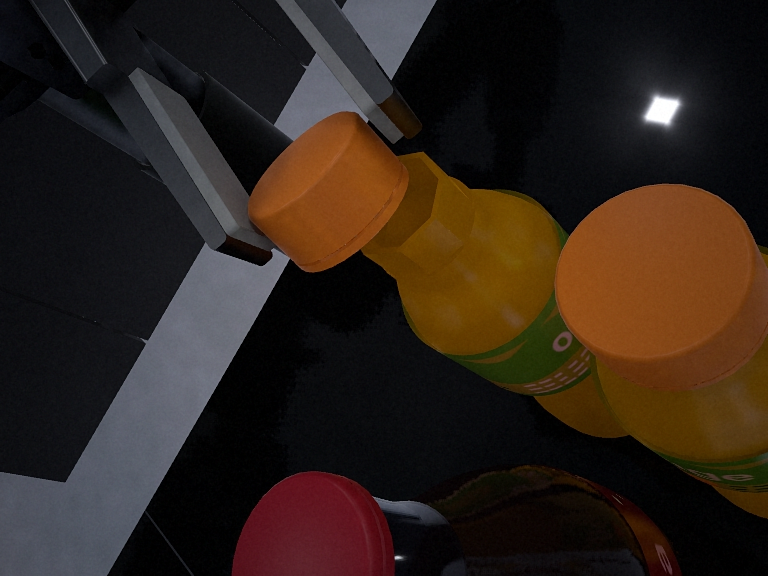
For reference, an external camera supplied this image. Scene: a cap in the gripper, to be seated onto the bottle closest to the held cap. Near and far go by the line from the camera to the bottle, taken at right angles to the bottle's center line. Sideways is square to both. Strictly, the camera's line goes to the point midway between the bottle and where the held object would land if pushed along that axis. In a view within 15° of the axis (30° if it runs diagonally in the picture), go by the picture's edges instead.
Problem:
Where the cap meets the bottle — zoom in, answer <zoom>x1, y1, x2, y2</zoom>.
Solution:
<zoom>200, 50, 490, 340</zoom>
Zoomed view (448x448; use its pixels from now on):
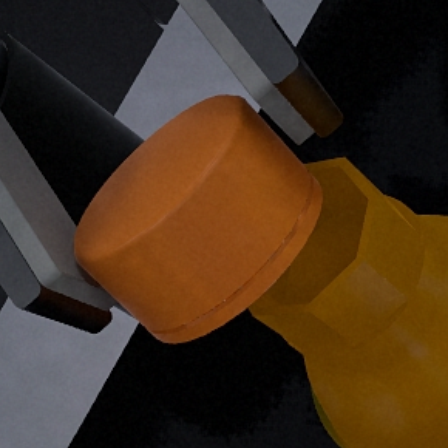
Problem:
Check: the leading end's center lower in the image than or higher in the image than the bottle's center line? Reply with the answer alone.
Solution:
Lower
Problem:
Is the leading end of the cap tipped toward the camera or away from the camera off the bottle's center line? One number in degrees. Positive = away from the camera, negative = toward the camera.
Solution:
-19
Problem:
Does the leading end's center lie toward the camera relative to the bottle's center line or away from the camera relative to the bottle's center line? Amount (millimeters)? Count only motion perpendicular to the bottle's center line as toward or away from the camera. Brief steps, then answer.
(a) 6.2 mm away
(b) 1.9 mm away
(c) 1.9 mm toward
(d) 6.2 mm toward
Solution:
Leading end at [236, 259], bottle at [298, 236]
Gap along the axis ≈ 5.5 mm
Pushed straight on, it lands at [258, 275]
Its miss has a component of 8.6 px away from the camera
Scale that way ≈ 4.64 px/mm
Offset = 8.6 / 4.64 = 1.9 mm
=> b
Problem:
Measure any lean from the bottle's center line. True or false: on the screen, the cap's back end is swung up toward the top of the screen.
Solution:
True
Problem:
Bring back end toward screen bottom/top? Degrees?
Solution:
Toward screen bottom, 9°
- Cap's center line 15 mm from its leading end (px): [165, 186]
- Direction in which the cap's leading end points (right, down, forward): [0.62, 0.62, 0.48]
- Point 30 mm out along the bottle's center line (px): [164, 127]
